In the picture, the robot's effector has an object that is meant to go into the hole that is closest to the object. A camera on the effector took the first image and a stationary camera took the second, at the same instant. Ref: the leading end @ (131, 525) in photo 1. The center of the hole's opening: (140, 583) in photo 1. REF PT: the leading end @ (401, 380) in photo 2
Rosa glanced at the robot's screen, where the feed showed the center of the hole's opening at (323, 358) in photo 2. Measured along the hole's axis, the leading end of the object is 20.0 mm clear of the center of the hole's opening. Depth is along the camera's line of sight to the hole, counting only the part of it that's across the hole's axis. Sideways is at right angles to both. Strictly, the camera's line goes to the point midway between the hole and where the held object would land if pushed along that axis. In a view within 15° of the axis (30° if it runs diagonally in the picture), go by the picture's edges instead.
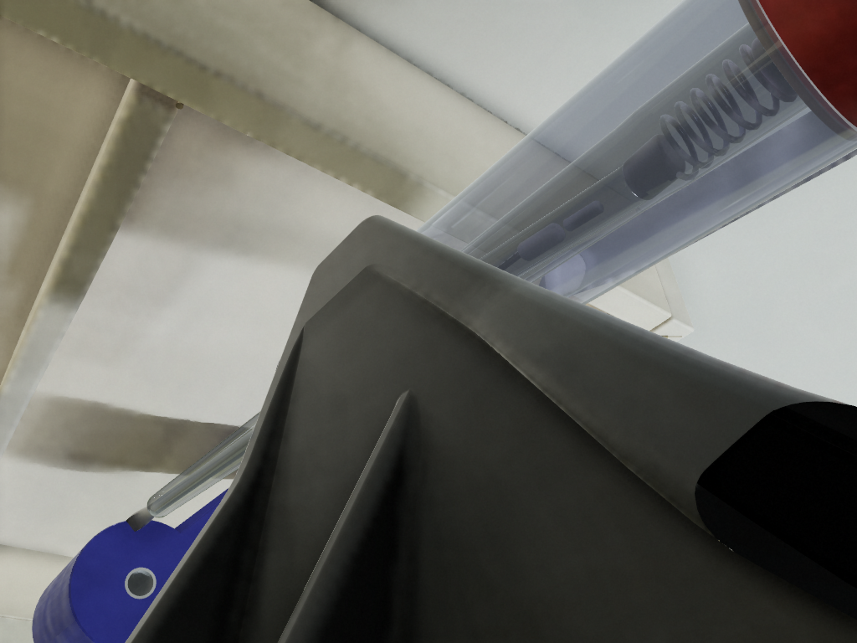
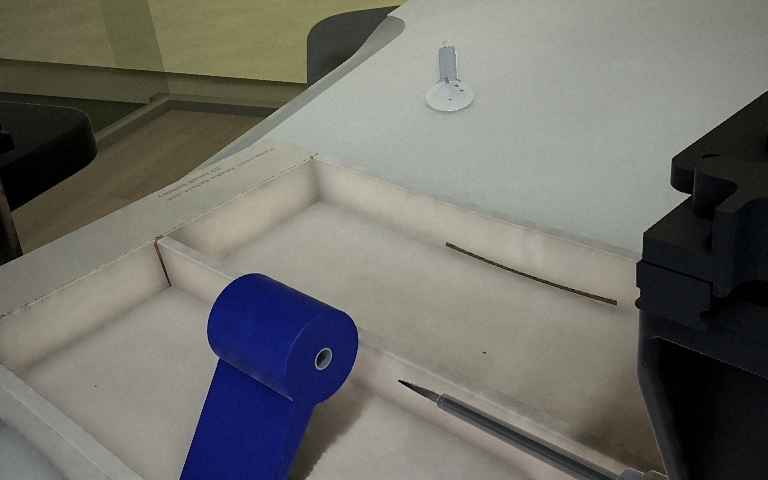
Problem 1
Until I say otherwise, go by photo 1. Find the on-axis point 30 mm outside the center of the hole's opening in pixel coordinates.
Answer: (192, 541)
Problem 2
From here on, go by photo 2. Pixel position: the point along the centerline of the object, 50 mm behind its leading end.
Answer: (558, 458)
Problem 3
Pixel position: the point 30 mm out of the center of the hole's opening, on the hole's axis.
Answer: (405, 402)
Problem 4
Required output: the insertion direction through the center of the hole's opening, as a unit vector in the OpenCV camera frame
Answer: [-0.73, -0.28, 0.62]
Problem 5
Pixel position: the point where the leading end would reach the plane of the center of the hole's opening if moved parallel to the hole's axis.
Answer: (348, 353)
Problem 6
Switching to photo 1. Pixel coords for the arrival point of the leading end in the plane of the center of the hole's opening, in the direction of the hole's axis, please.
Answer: (101, 555)
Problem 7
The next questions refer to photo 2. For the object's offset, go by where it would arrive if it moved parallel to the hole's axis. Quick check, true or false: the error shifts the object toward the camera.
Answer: False
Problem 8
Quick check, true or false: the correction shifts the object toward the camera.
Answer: True
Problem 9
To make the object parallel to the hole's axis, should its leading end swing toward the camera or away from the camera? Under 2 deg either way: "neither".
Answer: Toward
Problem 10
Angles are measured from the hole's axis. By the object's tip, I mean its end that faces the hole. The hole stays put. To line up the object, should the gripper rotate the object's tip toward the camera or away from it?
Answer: Rotate the tip 4° toward the camera.
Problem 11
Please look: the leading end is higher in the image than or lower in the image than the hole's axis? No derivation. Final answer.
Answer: Higher
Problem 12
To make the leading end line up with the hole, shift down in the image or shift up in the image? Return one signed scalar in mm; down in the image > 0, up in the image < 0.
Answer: +4.4
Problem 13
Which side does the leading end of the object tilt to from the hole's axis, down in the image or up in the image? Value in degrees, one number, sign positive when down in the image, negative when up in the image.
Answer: +1
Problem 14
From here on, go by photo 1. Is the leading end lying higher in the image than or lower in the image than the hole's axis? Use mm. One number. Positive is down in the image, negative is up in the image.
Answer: -4.1
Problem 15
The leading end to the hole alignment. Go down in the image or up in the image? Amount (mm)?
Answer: Down, 4.1 mm
